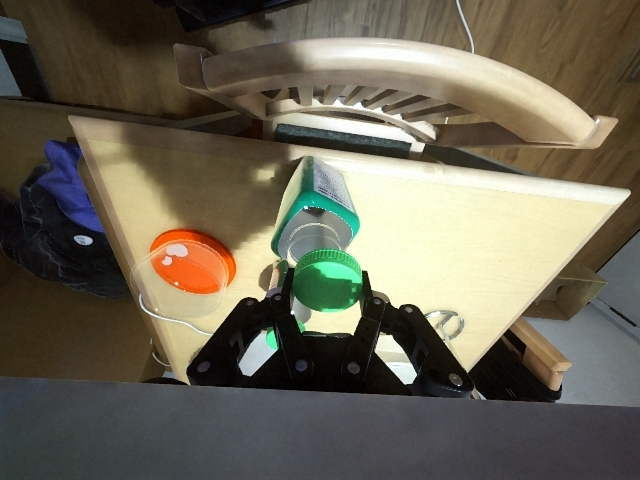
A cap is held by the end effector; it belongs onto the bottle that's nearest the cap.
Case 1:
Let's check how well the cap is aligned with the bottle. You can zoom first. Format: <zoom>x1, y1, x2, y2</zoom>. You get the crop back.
<zoom>250, 190, 400, 340</zoom>
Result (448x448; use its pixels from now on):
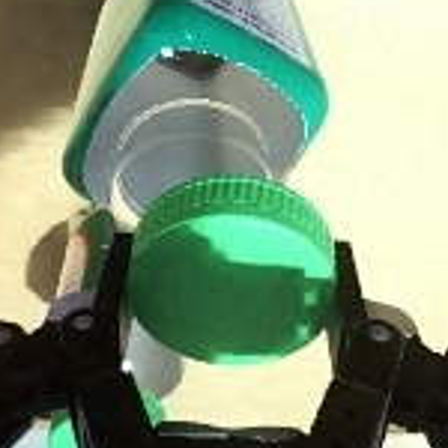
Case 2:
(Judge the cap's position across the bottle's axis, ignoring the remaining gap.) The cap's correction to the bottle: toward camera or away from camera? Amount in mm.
Toward camera, 3.8 mm.
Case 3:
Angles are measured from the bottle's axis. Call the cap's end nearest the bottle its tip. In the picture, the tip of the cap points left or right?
right
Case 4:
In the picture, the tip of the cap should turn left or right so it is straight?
left
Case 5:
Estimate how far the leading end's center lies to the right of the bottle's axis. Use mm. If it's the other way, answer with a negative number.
11.3
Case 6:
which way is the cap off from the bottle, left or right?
right
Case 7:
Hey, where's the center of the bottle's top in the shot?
[193, 175]
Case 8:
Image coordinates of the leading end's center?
[232, 255]
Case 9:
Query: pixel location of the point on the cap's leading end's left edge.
[132, 254]
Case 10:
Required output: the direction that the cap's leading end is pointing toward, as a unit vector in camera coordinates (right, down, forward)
[0.06, -0.56, 0.83]
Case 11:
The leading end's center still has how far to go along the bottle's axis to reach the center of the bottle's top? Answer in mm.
36.0 mm
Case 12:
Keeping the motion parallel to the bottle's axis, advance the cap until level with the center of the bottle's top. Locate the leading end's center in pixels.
[226, 183]
